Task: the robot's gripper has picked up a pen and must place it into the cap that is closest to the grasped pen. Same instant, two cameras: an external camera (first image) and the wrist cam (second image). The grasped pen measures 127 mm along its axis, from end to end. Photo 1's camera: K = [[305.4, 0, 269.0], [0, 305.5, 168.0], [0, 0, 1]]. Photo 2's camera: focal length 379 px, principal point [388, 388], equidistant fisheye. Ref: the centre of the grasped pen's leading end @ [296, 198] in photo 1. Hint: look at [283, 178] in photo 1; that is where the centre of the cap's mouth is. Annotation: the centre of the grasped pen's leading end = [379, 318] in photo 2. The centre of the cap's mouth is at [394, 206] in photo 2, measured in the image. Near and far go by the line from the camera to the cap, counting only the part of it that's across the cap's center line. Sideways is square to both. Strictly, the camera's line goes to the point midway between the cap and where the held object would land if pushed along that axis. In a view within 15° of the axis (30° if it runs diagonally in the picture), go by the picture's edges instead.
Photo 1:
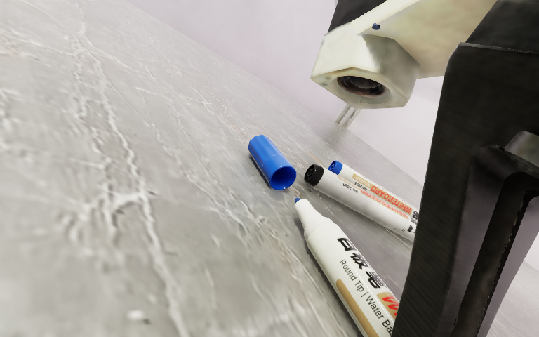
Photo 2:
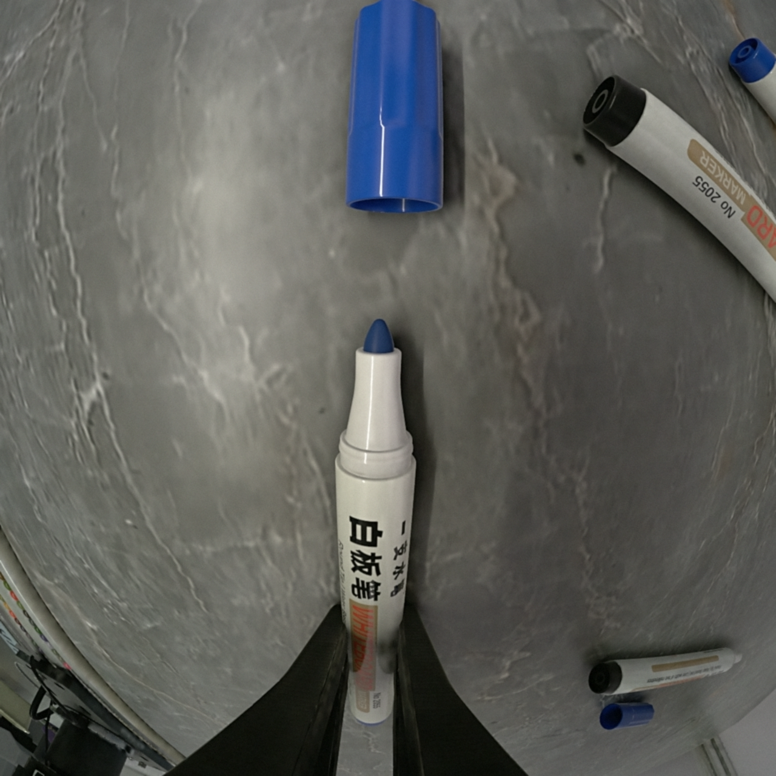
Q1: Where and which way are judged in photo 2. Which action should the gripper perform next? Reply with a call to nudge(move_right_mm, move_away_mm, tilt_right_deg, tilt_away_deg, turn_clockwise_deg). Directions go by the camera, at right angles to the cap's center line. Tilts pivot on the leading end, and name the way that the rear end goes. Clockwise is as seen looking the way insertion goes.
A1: nudge(1.8, 0.1, 1, 0, 0)
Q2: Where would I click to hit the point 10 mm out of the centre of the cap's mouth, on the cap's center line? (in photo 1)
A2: [292, 190]
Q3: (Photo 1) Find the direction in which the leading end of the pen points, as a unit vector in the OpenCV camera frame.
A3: [-0.35, -0.52, 0.78]
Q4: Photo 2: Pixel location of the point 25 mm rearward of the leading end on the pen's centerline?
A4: [375, 466]
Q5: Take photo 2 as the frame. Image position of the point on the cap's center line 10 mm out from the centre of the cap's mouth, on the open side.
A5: [392, 272]
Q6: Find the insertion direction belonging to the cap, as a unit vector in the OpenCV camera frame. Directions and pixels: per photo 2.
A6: [0.02, -0.95, -0.31]
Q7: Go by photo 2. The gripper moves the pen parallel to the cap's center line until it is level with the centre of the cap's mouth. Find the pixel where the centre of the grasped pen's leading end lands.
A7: [381, 205]
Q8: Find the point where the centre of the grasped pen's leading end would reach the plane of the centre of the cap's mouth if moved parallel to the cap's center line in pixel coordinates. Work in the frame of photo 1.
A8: [280, 177]
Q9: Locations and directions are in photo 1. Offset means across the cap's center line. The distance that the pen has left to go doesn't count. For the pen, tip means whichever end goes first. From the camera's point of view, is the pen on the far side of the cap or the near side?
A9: The near side
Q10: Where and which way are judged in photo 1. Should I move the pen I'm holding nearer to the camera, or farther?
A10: I should move it farther.
